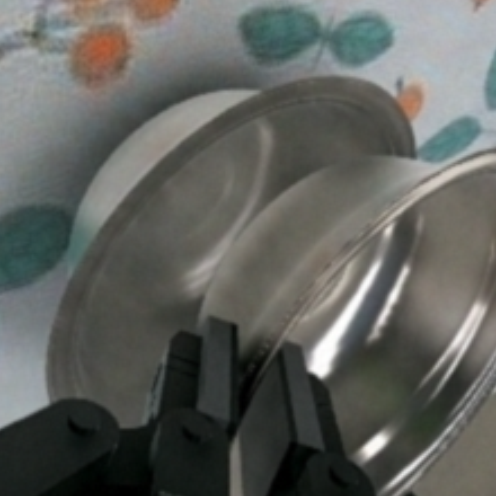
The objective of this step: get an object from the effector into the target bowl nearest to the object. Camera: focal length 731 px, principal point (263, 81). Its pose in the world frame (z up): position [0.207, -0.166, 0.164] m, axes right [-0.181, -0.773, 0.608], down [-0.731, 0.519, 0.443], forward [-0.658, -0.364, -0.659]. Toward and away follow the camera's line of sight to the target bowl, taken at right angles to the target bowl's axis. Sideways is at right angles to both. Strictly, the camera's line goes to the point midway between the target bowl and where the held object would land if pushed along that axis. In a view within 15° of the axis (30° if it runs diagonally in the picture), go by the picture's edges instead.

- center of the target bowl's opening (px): (260, 275)
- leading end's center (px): (299, 271)
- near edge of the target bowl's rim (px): (162, 184)
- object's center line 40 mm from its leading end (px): (396, 359)
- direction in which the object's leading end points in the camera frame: [-0.61, -0.41, 0.68]
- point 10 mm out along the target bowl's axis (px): (280, 297)
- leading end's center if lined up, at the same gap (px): (269, 285)
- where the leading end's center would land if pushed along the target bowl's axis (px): (290, 262)
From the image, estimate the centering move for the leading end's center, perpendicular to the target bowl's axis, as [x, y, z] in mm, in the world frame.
[4.4, 10.9, 0.0]
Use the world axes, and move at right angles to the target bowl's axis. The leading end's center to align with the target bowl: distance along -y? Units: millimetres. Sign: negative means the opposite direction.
-10.9
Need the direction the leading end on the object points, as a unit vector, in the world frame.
[-0.04, 0.01, -1.00]
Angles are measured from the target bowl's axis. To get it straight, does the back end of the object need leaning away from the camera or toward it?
Away from the camera
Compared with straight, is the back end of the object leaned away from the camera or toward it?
Toward the camera
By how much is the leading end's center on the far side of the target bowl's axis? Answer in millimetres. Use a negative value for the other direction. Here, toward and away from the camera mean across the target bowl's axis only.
7.2
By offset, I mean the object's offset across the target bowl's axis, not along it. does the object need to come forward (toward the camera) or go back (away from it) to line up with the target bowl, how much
forward, 7.2 mm
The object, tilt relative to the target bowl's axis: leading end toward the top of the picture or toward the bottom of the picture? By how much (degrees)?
down, 1 deg
